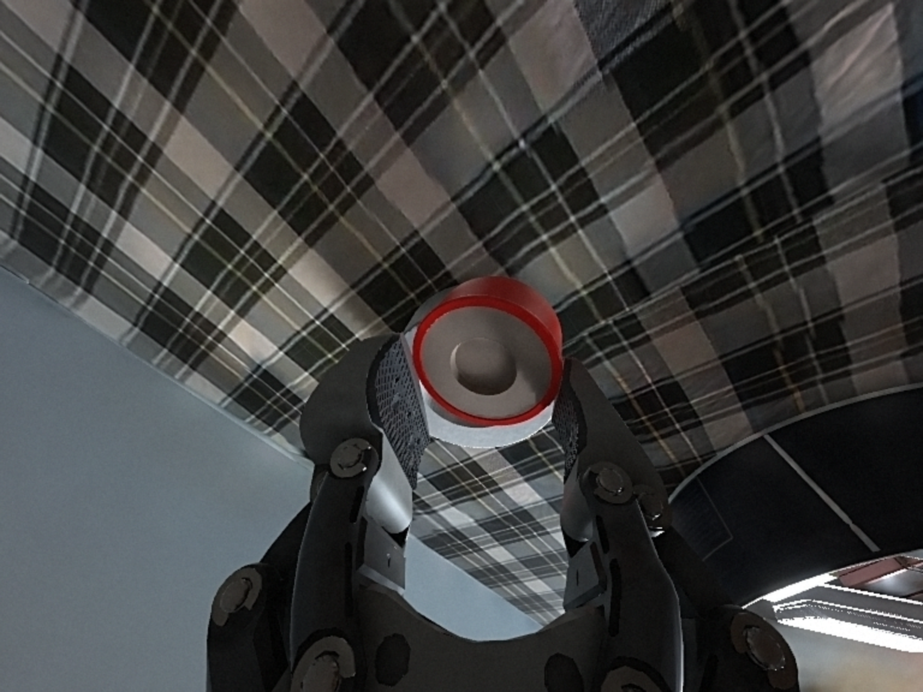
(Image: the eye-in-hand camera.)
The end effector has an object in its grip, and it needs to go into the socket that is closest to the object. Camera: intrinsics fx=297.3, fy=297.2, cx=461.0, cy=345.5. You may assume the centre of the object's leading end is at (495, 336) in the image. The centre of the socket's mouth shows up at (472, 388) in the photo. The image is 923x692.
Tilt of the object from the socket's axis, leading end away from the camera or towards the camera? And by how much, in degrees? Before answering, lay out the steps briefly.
Leading end at (495, 336)
20 mm back along its center line: (485, 362)
If it were straight, that would be at (493, 364)
The difference has a component of 0.3 px towards the camera
At about 2.32 px/mm, that's 0.3 / 2.32 = 0.1 mm
Its rear end leans asin(0.1 / 20) = 0° that way
=> 0°
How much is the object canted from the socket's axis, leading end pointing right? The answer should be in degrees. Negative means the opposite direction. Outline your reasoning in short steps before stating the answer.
Leading end at (495, 336)
20 mm back along its center line: (485, 362)
If it were straight, that would be at (493, 364)
The difference has a component of 9.1 px left
At about 2.82 px/mm, that's 9.1 / 2.82 = 3.2 mm
Its rear end leans asin(3.2 / 20) = 9° that way, so its leading end points right
=> +9
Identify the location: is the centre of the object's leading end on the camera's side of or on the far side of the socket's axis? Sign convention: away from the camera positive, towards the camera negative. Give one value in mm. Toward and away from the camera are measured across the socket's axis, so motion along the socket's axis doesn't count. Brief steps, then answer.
Leading end at (495, 336), socket at (472, 388)
Gap along the axis ≈ 4.4 mm
Pushed straight in, it lands at (495, 331)
Its miss has a component of 59.3 px towards the camera
Scale that way ≈ 1.82 px/mm
Offset = 59.3 / 1.82 = 32.6 mm
=> -32.6
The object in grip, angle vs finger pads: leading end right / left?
Right
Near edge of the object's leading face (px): (503, 275)
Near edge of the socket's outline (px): (477, 342)
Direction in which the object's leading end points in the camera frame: [0.28, -0.48, 0.83]
